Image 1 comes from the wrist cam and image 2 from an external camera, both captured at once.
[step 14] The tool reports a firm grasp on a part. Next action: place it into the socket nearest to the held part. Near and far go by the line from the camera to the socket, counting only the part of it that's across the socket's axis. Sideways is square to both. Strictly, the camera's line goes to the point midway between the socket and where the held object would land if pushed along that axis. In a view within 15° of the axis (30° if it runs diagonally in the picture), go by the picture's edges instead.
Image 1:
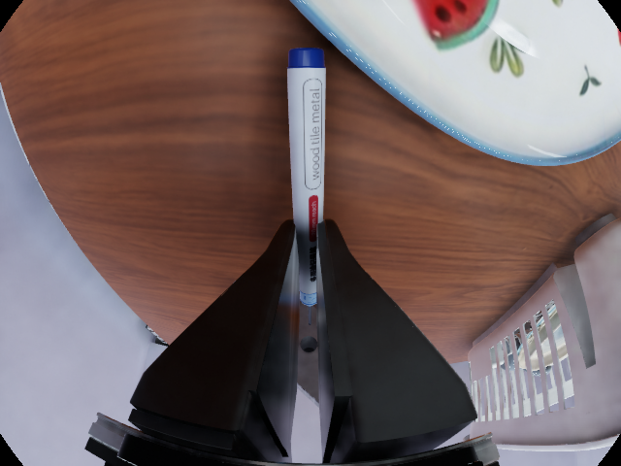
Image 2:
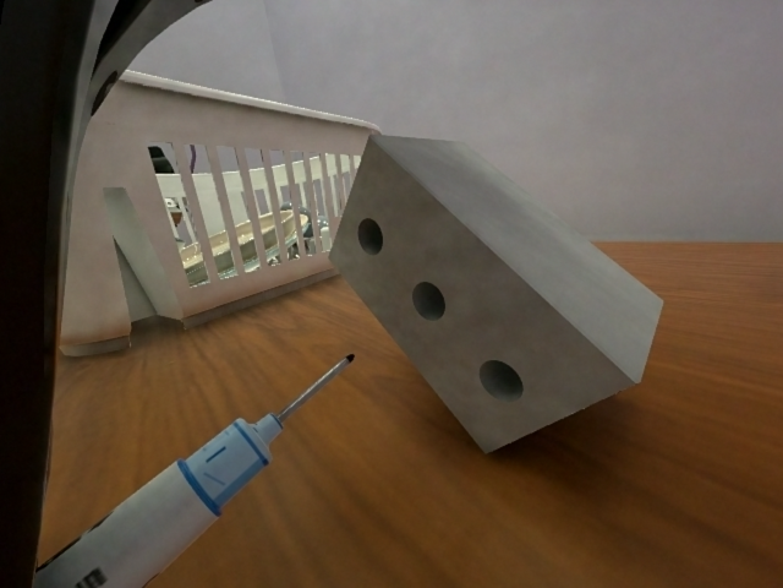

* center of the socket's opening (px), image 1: (308, 344)
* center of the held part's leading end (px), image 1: (310, 324)
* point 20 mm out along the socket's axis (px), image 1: (308, 334)
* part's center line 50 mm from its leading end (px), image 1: (308, 257)
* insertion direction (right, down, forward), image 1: [0.00, 0.66, 0.75]
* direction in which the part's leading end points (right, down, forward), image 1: [0.01, 0.80, 0.59]
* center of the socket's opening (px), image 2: (428, 301)
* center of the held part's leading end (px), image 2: (353, 355)
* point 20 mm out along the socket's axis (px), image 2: (374, 328)
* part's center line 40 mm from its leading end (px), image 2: (148, 531)
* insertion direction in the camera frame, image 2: [0.69, -0.29, 0.66]
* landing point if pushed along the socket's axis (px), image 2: (427, 314)
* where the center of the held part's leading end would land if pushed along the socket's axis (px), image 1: (310, 338)
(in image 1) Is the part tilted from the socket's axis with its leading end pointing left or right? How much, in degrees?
0 deg
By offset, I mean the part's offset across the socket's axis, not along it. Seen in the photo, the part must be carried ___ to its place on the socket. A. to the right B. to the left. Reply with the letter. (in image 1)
B
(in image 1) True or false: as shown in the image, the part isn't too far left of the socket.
True
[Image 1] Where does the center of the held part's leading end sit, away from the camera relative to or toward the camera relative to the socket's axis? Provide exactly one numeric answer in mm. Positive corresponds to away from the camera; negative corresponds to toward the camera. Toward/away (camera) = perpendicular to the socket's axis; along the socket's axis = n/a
4
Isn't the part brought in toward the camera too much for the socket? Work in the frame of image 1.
No
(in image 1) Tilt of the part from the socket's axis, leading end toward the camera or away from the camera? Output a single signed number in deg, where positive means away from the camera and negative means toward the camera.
-12
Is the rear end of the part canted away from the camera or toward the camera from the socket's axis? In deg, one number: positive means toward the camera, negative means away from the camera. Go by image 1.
-12
